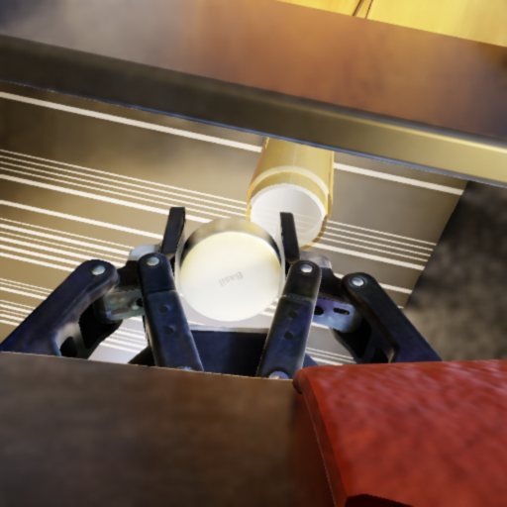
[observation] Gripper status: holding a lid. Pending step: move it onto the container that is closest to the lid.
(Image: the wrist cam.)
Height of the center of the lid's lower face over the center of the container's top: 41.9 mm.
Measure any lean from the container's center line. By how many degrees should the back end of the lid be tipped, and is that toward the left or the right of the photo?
10°, toward the left.
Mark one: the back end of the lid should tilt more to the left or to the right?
left
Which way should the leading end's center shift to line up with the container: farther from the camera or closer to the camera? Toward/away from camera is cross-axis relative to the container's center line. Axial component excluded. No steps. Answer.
closer
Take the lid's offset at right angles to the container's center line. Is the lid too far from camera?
Yes
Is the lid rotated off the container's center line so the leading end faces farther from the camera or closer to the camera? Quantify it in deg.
farther, 12°
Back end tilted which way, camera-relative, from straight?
Toward the camera.
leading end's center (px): [230, 263]
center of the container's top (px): [287, 207]
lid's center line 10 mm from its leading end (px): [230, 274]
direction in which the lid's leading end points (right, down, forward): [-0.05, -0.46, 0.89]
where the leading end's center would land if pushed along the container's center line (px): [246, 213]
